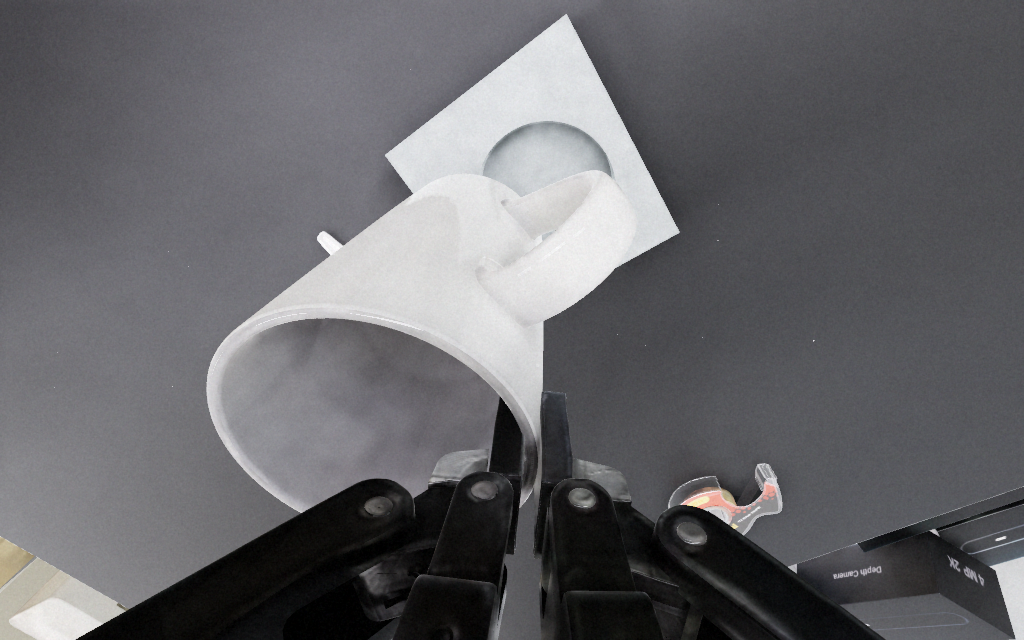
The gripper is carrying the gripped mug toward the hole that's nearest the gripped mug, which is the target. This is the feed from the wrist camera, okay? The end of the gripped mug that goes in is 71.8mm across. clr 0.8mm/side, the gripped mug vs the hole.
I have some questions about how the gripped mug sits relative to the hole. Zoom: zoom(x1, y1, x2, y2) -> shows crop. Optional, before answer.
zoom(310, 0, 800, 490)
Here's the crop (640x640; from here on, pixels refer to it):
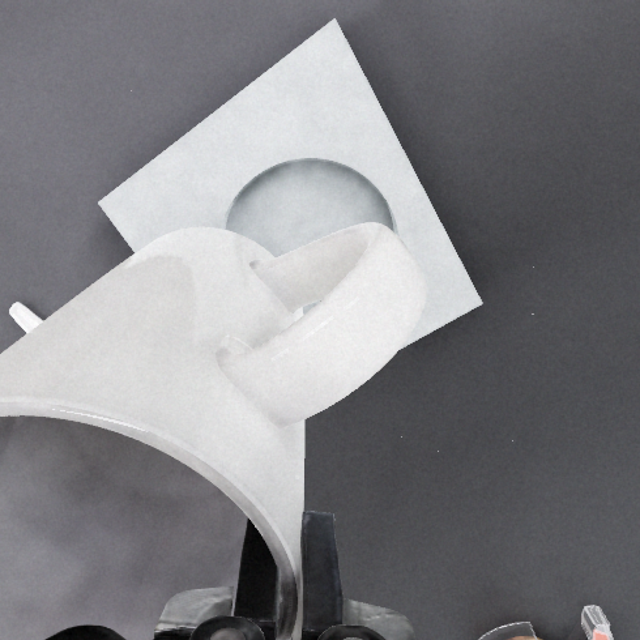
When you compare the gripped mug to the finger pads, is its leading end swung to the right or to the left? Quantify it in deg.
right, 4 deg
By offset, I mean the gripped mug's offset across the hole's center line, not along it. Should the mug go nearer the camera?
Yes
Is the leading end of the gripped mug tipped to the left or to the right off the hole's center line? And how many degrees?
right, 1 deg
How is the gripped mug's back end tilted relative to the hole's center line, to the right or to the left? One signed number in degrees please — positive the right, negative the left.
-1
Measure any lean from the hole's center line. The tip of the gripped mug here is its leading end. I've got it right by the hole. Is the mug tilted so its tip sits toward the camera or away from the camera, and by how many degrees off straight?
Tip toward the camera, 6°
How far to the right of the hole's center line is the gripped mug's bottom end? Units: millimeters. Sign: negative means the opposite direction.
-28.7
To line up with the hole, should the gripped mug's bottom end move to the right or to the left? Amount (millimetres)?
right, 28.7 mm
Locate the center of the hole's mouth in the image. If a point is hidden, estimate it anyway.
(307, 256)
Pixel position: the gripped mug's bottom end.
(211, 319)
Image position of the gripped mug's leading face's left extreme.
(122, 290)
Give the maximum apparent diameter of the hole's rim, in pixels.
184 px
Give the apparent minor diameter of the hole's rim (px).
180 px
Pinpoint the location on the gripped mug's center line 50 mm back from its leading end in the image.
(178, 386)
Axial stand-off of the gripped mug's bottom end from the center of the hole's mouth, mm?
Hard to tell when looking along the axis: roughly 26 to 52 mm. A look from the side would help.
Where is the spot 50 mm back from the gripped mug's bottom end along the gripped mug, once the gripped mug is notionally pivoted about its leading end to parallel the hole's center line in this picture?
(185, 373)
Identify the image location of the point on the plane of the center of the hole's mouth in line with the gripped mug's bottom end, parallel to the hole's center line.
(224, 293)
